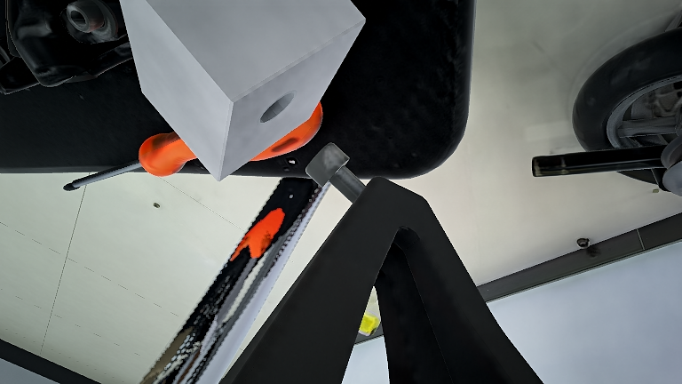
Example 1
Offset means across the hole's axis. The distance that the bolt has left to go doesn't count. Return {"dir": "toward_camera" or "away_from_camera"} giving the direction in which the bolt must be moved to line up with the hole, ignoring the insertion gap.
{"dir": "toward_camera"}

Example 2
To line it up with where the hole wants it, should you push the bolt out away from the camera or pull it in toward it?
Pull in

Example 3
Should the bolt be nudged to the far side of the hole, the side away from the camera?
No

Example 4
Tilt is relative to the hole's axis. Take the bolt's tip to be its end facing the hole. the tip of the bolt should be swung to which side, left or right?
right
